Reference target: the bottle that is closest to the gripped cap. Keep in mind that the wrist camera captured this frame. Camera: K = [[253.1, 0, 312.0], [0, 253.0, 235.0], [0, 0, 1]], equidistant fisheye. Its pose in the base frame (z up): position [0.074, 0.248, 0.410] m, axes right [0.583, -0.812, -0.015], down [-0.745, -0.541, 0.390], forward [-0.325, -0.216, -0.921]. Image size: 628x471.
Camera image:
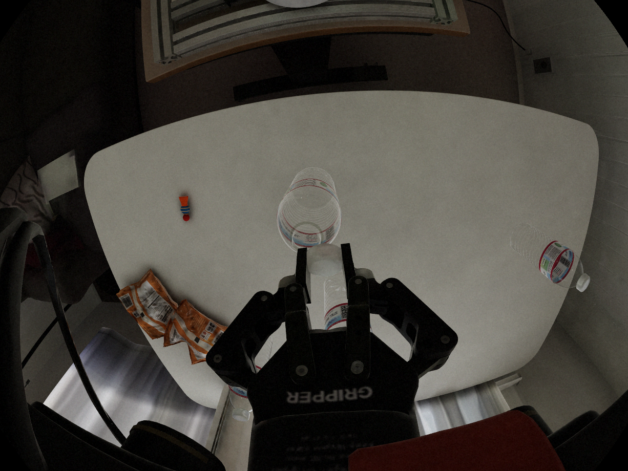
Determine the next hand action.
Swing the gripped cap's rear end 3 degrees to the left and 26 degrees toward the viewer, pivoting on its leading end. Shift the gripped cap 14.0 mm to the left and 5.8 mm toward the viewer. Then slide it straight on.
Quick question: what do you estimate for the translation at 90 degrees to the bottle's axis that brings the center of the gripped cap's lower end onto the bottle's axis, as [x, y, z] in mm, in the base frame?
[-3.4, 14.8, 0.0]
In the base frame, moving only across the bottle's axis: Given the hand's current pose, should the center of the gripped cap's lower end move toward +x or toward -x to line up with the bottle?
-x
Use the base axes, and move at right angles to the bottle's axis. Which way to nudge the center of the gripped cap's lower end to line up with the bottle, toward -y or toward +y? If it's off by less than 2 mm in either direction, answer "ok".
+y
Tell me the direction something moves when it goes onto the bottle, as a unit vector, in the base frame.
[0.00, 0.00, -1.00]
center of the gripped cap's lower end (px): (324, 254)
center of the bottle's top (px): (306, 243)
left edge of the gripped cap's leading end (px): (305, 255)
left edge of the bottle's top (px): (291, 242)
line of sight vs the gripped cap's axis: 54 degrees
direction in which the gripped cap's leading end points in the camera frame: [-0.04, -0.76, 0.65]
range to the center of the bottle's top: 19.6 cm
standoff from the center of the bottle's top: 8.2 mm
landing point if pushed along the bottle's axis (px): (324, 249)
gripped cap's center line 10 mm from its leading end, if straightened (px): (324, 261)
